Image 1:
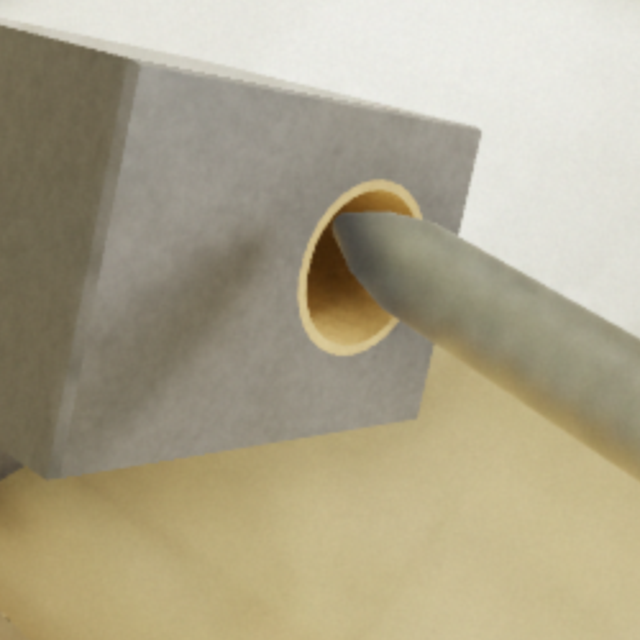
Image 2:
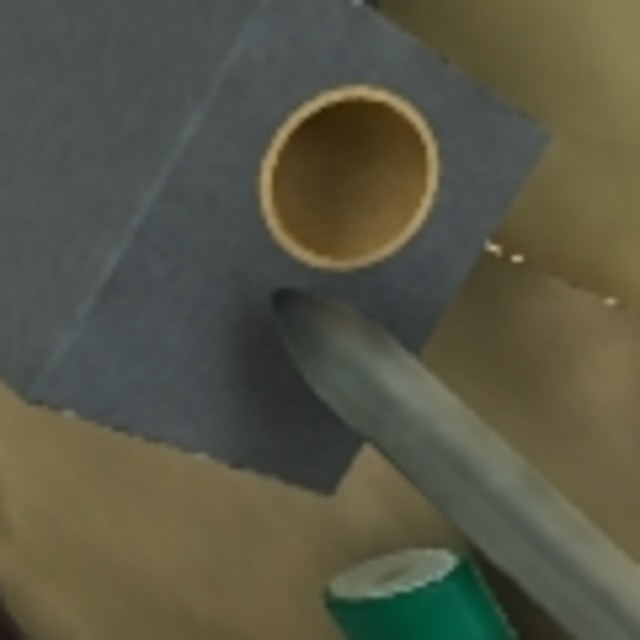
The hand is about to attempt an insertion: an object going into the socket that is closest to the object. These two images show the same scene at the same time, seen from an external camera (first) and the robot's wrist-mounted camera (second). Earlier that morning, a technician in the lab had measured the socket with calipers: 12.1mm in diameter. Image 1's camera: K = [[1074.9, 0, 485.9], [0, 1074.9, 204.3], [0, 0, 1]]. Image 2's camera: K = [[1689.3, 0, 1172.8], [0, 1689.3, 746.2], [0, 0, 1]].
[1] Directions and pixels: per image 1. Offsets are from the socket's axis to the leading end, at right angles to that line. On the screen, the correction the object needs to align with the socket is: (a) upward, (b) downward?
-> (b) downward
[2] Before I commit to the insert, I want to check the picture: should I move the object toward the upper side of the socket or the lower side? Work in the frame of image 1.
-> Move it toward the lower side in the picture.
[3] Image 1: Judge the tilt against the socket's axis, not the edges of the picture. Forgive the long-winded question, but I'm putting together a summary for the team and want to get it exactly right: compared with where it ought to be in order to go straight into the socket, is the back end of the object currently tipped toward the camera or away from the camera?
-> Toward
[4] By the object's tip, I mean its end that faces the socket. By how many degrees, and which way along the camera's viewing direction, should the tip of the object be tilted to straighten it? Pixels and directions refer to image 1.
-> 5° toward the camera
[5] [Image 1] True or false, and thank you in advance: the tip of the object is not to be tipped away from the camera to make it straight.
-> True
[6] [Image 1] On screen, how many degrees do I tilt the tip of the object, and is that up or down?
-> 9°, down
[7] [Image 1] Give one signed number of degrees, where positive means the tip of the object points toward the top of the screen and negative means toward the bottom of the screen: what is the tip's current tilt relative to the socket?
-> 9
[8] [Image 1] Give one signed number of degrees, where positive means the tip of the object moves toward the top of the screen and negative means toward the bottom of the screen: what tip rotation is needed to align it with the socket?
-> -9
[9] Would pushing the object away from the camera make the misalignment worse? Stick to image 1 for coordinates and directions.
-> No
